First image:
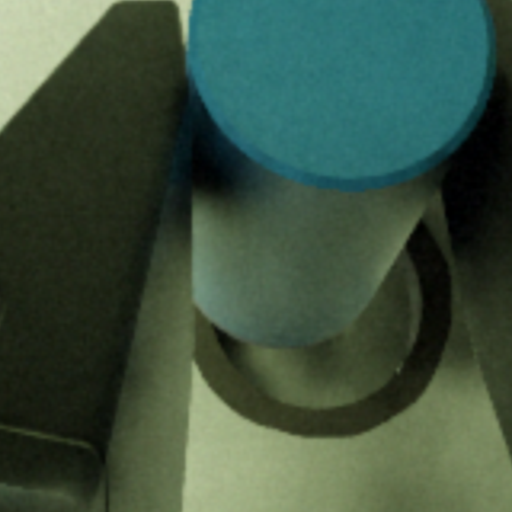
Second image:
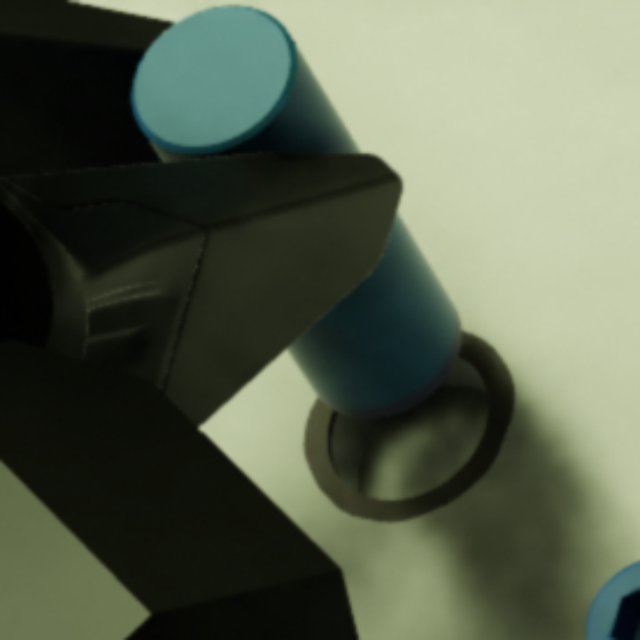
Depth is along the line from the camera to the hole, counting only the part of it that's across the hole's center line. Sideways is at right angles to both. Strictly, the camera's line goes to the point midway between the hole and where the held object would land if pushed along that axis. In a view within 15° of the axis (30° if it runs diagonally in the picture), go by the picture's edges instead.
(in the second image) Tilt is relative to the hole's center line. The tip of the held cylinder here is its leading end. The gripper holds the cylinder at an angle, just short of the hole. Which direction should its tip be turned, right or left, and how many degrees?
Right, 4 degrees
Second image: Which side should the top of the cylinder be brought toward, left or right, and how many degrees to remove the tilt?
Left, 4°
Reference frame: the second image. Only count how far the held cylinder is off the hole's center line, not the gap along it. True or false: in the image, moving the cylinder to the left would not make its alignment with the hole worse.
True
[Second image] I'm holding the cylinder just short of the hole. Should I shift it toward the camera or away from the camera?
I should shift it toward the camera.
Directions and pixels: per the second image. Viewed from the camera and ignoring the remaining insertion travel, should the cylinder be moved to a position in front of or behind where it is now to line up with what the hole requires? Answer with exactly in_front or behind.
in_front
